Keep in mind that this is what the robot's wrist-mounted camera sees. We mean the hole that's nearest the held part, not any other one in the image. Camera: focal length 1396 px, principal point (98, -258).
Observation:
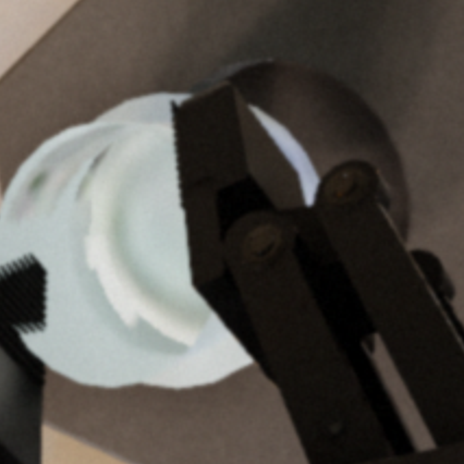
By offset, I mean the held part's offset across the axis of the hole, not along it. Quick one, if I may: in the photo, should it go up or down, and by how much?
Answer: Up, 2.9 mm
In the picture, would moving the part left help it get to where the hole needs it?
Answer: No
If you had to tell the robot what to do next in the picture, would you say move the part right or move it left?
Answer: I'd say move it right.
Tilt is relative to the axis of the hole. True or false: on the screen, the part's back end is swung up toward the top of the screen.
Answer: True
